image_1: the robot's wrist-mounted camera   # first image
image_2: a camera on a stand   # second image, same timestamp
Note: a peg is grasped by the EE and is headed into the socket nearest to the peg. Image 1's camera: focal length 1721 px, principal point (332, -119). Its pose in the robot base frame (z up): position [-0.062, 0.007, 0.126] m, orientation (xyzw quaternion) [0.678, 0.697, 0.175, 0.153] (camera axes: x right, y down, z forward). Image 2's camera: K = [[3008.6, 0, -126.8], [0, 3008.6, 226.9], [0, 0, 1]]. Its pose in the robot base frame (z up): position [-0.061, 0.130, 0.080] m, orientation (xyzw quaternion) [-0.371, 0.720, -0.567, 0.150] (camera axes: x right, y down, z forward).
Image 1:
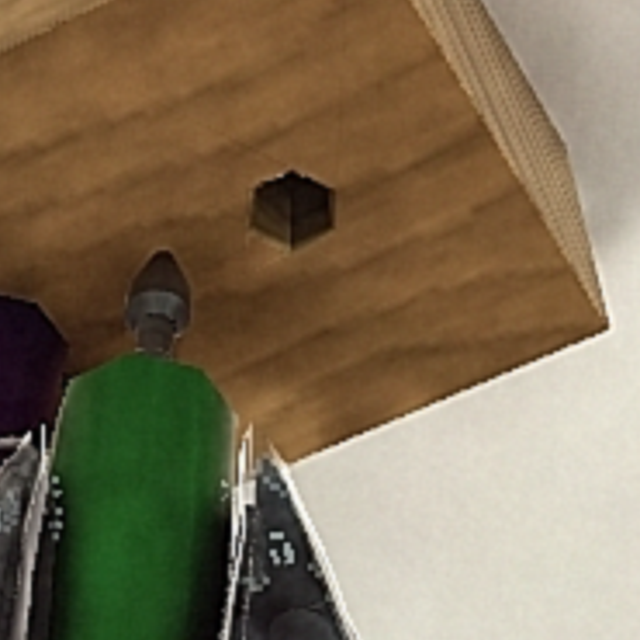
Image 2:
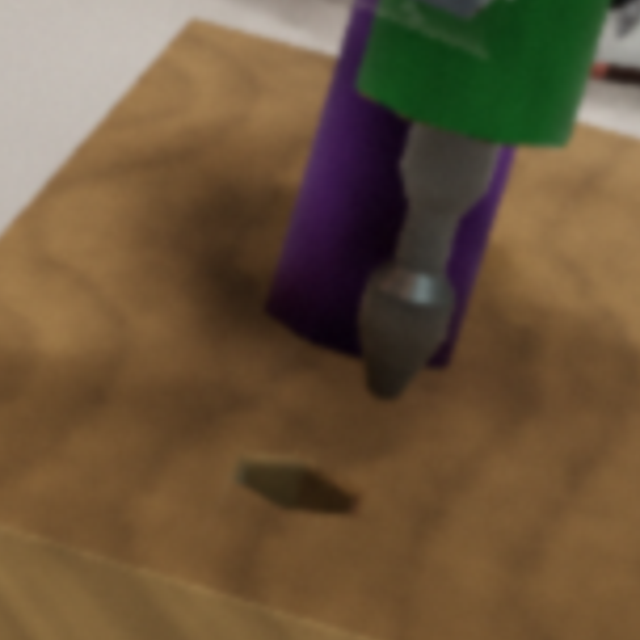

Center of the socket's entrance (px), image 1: (292, 211)
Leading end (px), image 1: (163, 258)
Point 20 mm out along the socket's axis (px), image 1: (293, 409)
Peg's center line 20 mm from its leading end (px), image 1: (140, 468)
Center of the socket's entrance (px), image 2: (298, 483)
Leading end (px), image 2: (381, 396)
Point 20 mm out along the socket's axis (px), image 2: (401, 110)
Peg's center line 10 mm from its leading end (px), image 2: (431, 220)
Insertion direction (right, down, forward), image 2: [-0.20, 0.93, 0.31]
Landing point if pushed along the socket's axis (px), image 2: (369, 439)
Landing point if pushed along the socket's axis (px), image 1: (165, 236)
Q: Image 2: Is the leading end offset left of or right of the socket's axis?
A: Right
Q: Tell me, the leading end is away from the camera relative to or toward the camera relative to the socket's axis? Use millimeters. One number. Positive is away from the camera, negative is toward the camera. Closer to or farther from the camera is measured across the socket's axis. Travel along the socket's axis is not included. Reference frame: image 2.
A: 9
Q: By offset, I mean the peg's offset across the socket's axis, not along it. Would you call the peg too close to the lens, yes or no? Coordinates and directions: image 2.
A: No
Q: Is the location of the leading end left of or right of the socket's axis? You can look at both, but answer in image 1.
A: Left
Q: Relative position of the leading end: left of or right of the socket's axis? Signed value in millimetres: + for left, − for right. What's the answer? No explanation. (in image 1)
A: 9
